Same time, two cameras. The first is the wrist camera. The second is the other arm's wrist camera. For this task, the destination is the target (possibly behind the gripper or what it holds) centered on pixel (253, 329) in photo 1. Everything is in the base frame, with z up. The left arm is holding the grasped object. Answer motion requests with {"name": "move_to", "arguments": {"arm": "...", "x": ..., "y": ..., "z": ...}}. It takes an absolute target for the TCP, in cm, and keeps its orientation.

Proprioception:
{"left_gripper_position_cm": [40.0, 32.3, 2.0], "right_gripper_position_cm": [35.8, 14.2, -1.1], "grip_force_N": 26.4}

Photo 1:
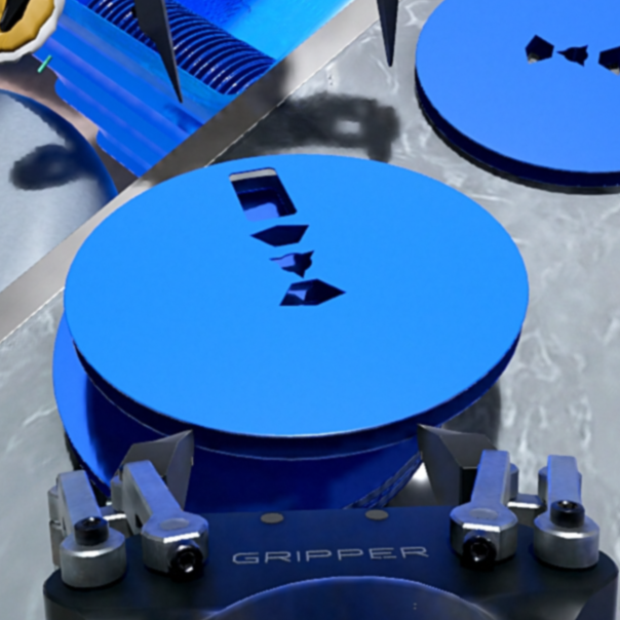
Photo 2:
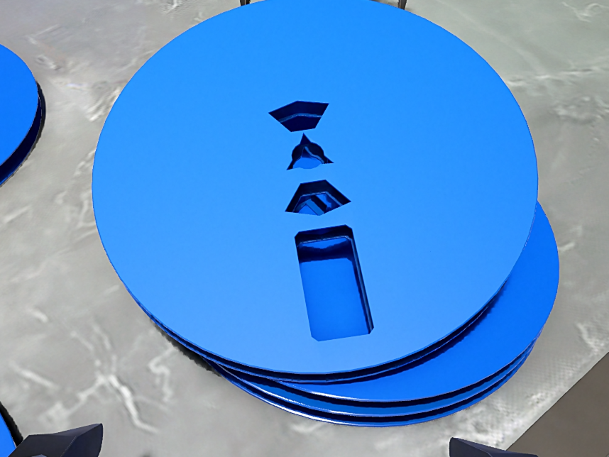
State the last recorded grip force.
26.4 N
